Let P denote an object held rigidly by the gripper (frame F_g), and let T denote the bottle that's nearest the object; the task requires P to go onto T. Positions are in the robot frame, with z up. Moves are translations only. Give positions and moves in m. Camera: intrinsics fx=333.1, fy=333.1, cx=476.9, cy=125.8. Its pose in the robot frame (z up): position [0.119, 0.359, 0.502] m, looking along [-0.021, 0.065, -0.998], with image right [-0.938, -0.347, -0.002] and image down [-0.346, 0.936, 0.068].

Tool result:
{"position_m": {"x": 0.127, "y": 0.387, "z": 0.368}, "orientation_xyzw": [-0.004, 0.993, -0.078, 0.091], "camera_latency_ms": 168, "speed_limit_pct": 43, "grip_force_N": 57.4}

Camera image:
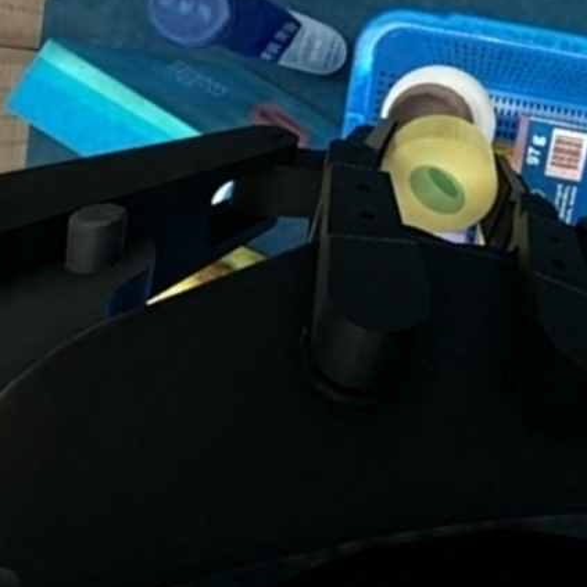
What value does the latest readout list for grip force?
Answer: 57.4 N

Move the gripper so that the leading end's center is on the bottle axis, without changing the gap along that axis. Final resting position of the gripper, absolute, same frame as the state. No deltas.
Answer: {"x": 0.139, "y": 0.380, "z": 0.368}
